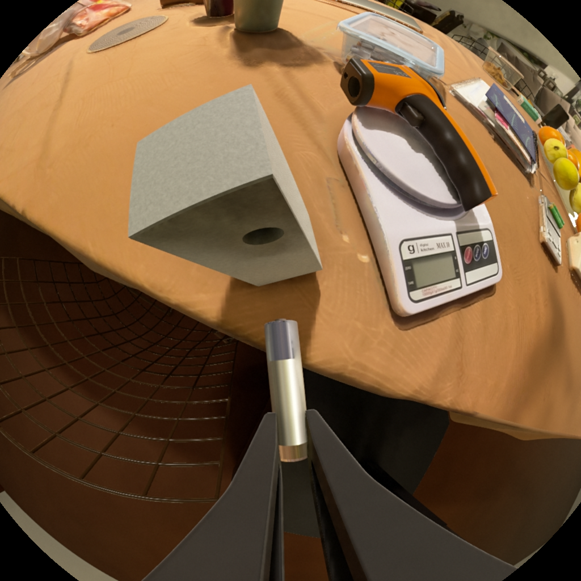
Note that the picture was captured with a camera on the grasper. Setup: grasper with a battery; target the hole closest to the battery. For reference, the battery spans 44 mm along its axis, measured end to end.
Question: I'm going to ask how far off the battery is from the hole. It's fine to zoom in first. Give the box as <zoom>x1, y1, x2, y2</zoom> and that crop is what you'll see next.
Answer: <zoom>50, 80, 380, 410</zoom>
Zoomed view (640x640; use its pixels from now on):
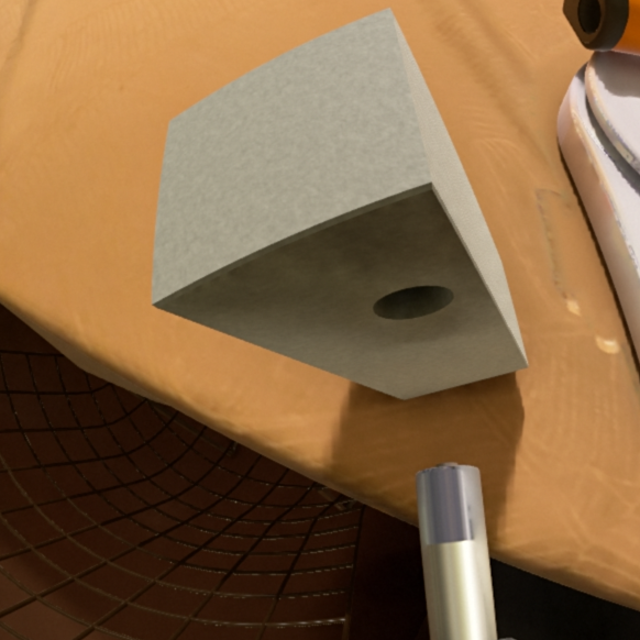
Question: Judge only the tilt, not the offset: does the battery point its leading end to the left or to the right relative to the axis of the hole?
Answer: right
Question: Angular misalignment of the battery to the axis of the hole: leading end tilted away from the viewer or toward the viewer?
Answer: away
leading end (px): (446, 464)
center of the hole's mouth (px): (413, 303)
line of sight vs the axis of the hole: 67 deg
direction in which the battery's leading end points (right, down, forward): [-0.10, -0.95, 0.29]
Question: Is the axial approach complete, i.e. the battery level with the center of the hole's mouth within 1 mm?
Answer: no
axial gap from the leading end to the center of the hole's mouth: 28 mm
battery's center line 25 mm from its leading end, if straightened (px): (478, 612)
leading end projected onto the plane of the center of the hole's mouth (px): (413, 304)
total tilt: 10 deg
